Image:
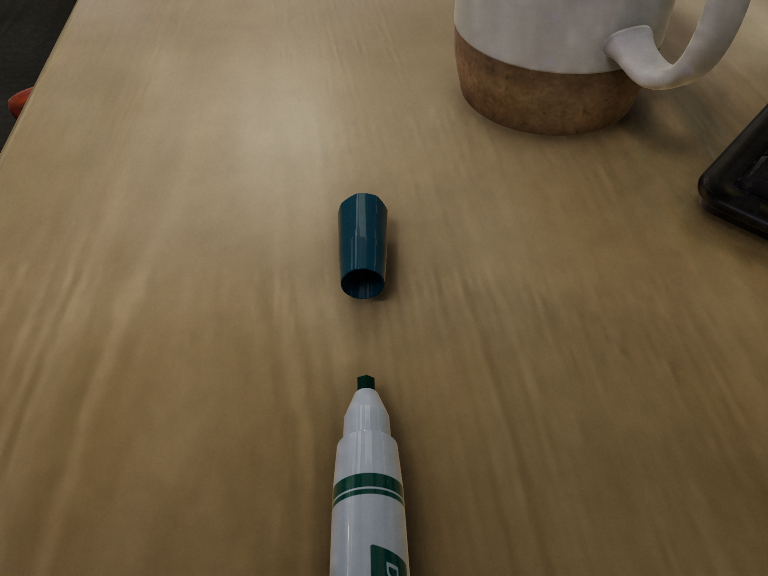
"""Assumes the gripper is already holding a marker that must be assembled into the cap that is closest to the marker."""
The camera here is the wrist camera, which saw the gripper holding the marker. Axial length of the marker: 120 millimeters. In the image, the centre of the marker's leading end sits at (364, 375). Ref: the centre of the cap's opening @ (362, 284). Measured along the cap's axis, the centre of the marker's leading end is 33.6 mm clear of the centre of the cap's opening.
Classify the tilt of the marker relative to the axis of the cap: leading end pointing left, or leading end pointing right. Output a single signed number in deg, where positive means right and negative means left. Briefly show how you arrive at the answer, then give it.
Leading end at (364, 375)
50 mm back along its center line: (366, 543)
If it were straight, that would be at (364, 548)
The difference has a component of 2.5 px right
At about 4.33 px/mm, that's 2.5 / 4.33 = 0.6 mm
Its rear end leans asin(0.6 / 50) = 1° that way, so its leading end points left
Answer: -1

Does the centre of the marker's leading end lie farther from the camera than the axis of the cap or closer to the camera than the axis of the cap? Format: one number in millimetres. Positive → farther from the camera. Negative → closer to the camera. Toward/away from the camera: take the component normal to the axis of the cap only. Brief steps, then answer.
Leading end at (364, 375), cap at (362, 284)
Gap along the axis ≈ 33.6 mm
Pushed straight in, it lands at (363, 290)
Its miss has a component of 6.9 px farther from the camera
Scale that way ≈ 2.23 px/mm
Offset = 6.9 / 2.23 = 3.1 mm
Answer: 3.1

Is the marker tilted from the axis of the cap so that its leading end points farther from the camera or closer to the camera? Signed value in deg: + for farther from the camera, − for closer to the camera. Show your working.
Leading end at (364, 375)
50 mm back along its center line: (366, 543)
If it were straight, that would be at (364, 548)
The difference has a component of 4.3 px closer to the camera
At about 1.9 px/mm, that's 4.3 / 1.9 = 2.3 mm
Its rear end leans asin(2.3 / 50) = 3° that way, so its leading end points farther from the camera
Answer: 3

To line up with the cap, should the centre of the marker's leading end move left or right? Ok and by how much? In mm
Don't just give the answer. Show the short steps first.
Leading end at (364, 375), cap at (362, 284)
Gap along the axis ≈ 33.6 mm
Pushed straight in, it lands at (363, 290)
Its miss has a component of 1.2 px right
Scale that way ≈ 3.17 px/mm
Offset = 1.2 / 3.17 = 0.4 mm
Answer: Left, 0.4 mm
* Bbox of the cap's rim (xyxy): [342, 269, 383, 298]
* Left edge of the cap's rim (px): (341, 284)
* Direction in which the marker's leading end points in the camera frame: [-0.03, -0.68, 0.73]
